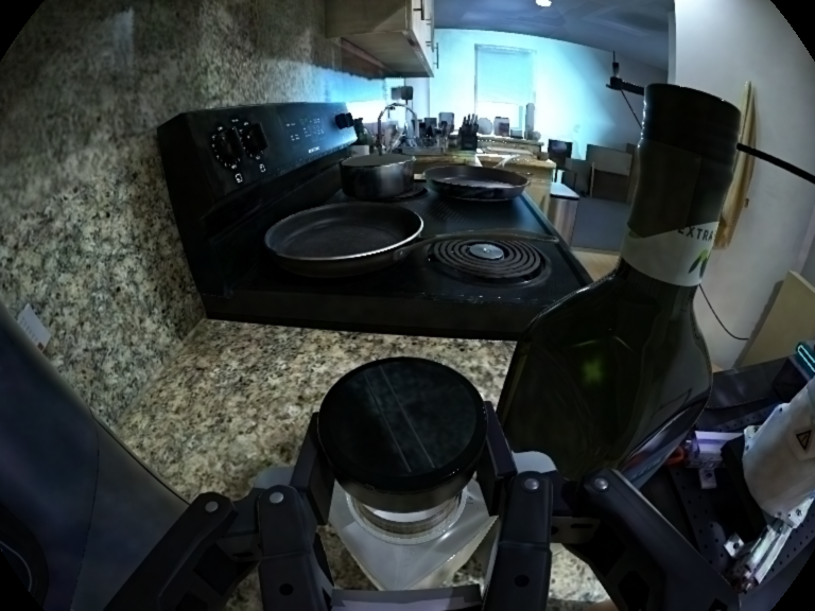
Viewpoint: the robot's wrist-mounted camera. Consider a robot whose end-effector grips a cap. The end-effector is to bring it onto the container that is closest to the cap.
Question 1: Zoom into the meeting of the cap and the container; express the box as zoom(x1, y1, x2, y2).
zoom(270, 310, 540, 580)
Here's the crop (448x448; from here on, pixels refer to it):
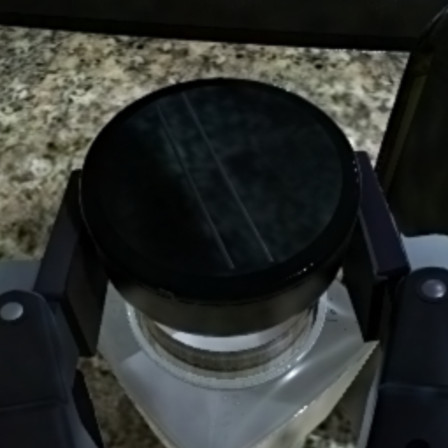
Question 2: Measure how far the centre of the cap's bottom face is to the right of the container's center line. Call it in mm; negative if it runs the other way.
-0.2
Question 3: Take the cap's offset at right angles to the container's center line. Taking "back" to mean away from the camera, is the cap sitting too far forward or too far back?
too far forward
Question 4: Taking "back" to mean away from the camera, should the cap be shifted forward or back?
back
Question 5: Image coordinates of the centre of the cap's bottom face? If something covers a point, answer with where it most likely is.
(221, 222)
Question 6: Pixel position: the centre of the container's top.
(225, 268)
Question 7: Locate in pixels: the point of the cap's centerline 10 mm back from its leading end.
(220, 196)
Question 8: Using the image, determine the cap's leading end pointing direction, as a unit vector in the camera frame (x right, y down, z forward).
[0.01, 0.84, 0.54]
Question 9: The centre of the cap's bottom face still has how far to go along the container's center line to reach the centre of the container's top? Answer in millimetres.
23.9 mm
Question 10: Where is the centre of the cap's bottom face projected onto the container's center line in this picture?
(222, 219)
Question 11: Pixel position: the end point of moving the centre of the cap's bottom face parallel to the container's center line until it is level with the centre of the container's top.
(224, 271)
